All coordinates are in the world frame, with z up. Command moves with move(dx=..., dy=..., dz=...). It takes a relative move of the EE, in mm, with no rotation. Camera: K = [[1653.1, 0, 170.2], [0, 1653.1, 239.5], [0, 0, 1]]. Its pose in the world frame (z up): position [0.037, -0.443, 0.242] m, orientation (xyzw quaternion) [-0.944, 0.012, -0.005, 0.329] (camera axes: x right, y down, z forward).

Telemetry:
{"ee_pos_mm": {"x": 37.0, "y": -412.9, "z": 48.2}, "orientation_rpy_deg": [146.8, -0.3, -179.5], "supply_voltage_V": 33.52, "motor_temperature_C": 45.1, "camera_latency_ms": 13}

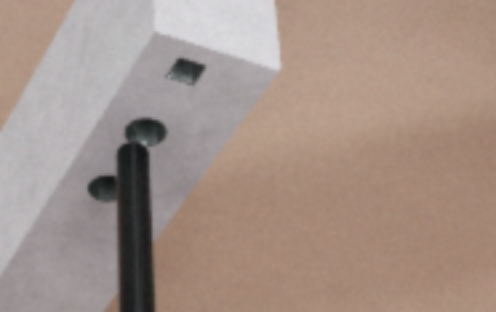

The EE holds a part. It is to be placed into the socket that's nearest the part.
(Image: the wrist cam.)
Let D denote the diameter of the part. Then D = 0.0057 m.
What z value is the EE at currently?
48.2
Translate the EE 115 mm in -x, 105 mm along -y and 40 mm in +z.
move(dx=-115.0, dy=-105.0, dz=40.0)
